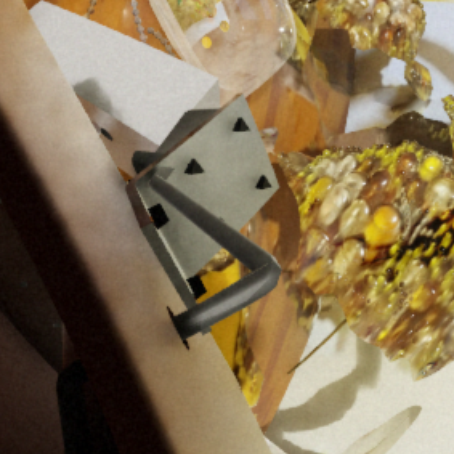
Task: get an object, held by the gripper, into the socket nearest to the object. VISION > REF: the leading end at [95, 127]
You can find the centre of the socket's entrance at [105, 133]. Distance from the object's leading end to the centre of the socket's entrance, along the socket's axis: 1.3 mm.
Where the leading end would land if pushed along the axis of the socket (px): [97, 125]
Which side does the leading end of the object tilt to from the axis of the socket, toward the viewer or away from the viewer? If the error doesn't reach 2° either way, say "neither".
Away
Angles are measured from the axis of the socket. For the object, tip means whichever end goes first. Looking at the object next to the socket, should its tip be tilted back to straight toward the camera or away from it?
Its tip should be tilted back toward the camera.
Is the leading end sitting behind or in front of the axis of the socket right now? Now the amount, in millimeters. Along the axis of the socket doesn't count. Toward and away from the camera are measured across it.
Unclear from this view: somewhere between 11 mm in front and 1 mm behind. I'd look again from closer, or from another side.
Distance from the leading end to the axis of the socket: 6 mm
